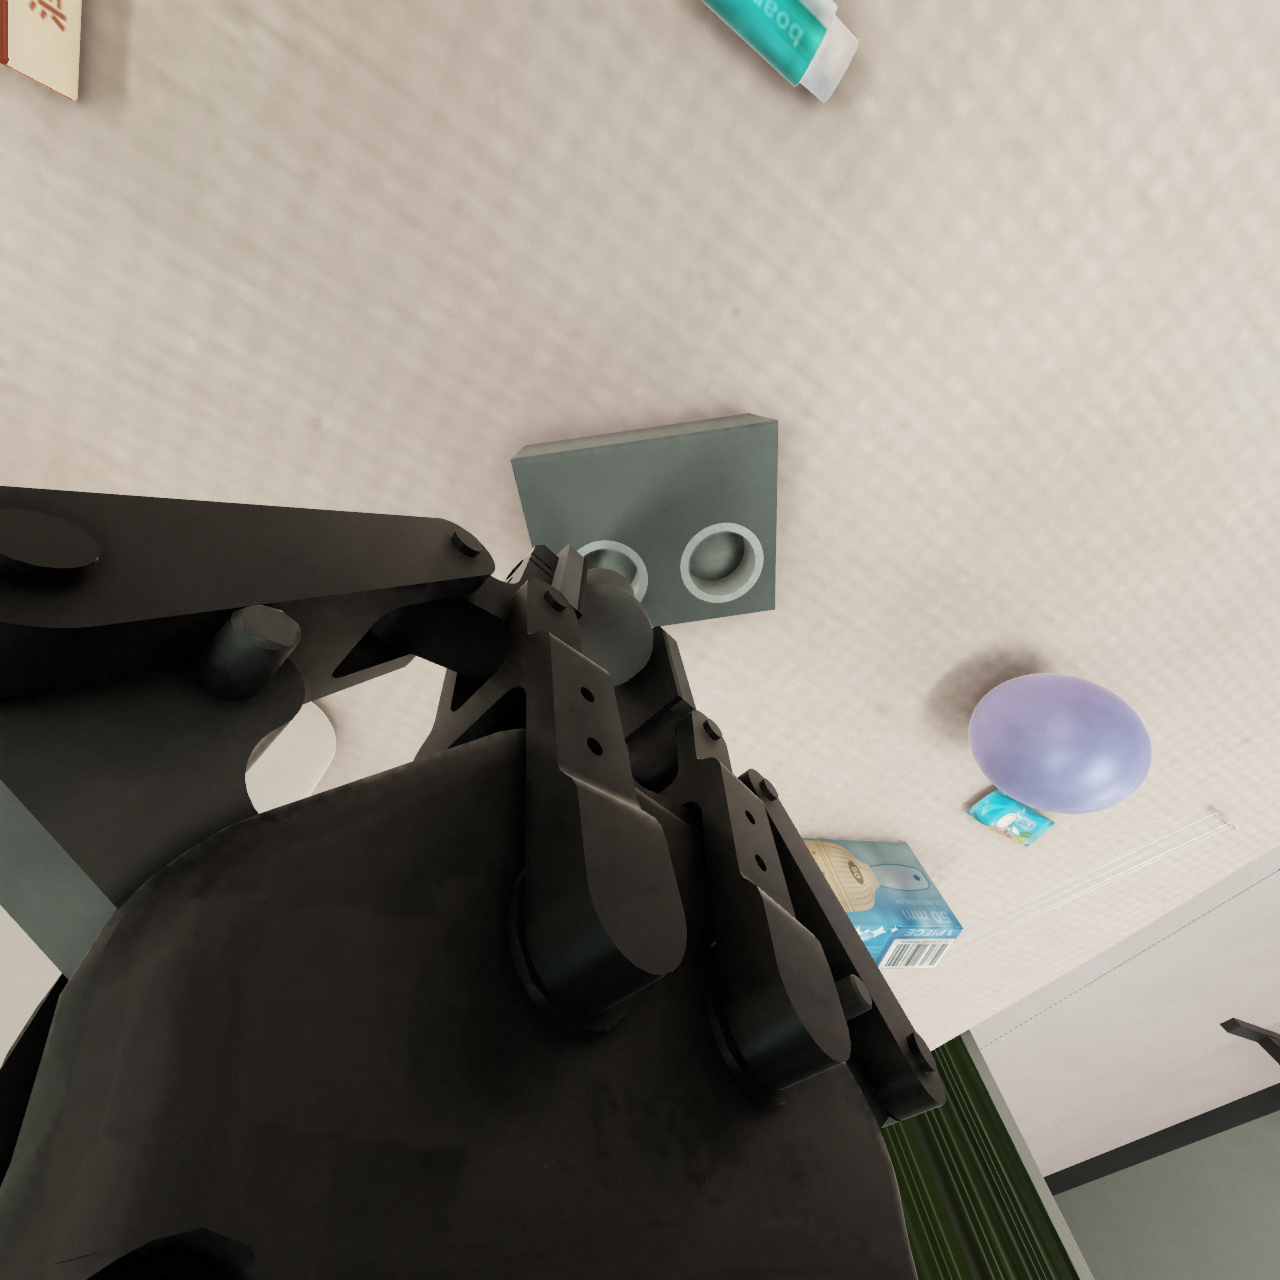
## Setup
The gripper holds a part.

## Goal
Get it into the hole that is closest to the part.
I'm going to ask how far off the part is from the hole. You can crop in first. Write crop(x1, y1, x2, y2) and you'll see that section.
crop(500, 510, 660, 670)
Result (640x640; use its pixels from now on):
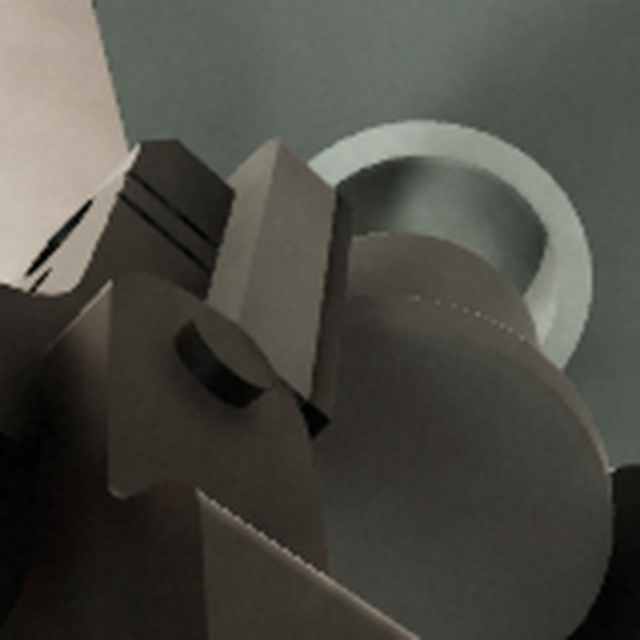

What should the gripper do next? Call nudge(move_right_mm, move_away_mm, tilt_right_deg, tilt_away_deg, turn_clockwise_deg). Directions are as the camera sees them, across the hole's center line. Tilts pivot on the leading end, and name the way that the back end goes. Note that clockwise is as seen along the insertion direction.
nudge(1.7, 1.7, 3, -2, 0)

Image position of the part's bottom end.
(405, 351)

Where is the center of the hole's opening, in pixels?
(424, 285)

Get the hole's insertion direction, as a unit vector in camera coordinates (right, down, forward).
[-0.07, -0.48, 0.87]

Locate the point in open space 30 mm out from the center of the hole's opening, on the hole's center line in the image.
(429, 439)

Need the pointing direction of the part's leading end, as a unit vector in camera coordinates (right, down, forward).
[-0.02, -0.52, 0.85]

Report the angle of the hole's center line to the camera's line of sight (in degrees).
22°

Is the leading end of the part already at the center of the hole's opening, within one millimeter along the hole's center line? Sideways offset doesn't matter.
no

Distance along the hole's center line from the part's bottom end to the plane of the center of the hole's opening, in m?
0.018 m

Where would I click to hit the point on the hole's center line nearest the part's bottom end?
(426, 371)

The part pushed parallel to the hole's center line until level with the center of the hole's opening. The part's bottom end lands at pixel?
(404, 267)

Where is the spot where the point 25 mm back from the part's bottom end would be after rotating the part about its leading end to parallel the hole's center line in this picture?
(406, 503)
